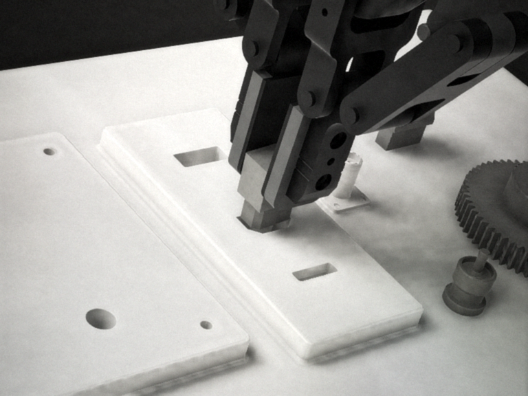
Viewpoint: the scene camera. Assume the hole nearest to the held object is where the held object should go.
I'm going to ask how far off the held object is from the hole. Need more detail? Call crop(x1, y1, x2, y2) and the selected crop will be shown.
crop(210, 160, 320, 270)
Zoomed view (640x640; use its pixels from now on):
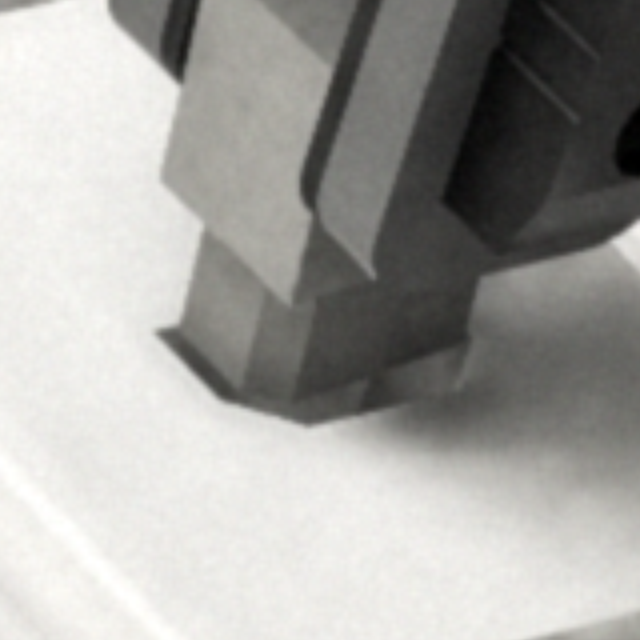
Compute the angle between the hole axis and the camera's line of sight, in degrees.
56°
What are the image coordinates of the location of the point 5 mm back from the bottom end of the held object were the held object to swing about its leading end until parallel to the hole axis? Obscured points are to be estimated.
(357, 261)
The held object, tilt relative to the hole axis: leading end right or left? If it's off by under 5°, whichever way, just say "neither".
neither
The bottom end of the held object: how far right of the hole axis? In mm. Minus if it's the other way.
-0.3
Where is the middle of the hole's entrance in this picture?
(333, 351)
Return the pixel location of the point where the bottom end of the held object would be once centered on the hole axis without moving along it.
(338, 334)
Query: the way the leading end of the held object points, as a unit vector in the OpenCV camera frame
[-0.19, 0.77, 0.61]
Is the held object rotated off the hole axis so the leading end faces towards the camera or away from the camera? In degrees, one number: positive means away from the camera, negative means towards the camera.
4
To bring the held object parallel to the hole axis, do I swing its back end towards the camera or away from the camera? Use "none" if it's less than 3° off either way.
Away
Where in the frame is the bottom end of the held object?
(334, 331)
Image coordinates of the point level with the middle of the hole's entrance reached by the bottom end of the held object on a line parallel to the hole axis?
(328, 348)
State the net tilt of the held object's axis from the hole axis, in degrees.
5°
